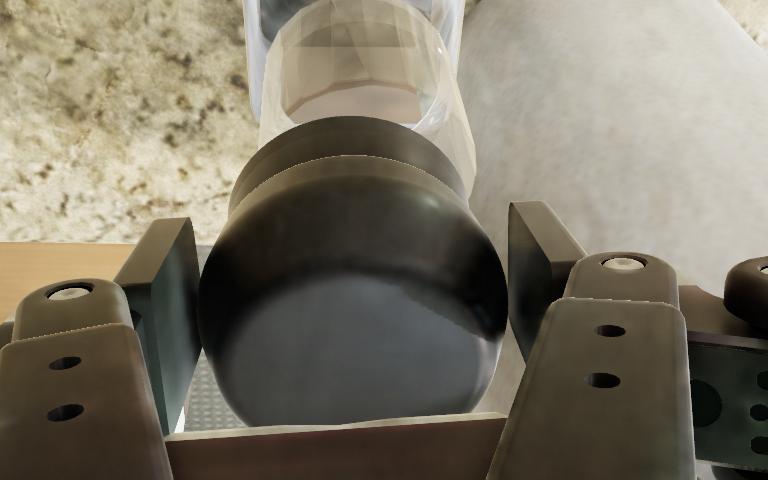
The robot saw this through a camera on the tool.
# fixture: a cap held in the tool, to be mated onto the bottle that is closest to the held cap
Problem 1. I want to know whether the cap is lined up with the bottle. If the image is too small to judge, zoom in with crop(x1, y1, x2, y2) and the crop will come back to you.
crop(140, 30, 590, 480)
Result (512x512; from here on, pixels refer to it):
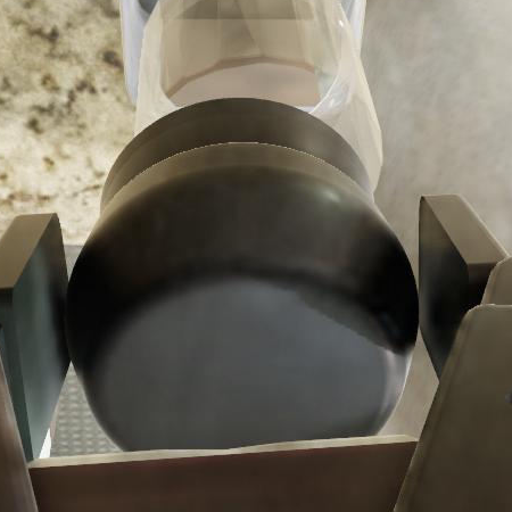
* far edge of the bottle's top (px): (265, 264)

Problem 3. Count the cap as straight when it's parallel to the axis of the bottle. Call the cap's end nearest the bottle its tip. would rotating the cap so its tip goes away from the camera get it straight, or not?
no

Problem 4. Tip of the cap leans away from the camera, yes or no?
Yes
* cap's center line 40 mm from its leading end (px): (246, 380)
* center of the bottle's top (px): (259, 172)
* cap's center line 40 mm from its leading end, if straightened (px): (249, 399)

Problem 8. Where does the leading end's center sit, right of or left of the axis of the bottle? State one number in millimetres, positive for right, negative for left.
-4.3
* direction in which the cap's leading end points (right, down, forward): [-0.06, -0.57, 0.82]
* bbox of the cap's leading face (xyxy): [99, 96, 373, 325]
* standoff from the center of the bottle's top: 5.5 mm
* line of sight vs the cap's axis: 34°
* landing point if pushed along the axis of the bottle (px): (237, 201)

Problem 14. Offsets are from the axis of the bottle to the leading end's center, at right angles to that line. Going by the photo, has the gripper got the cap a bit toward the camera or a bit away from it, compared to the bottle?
A bit away from the camera, 6.0 mm.
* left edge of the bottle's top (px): (135, 181)
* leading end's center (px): (238, 220)
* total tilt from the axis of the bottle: 5°
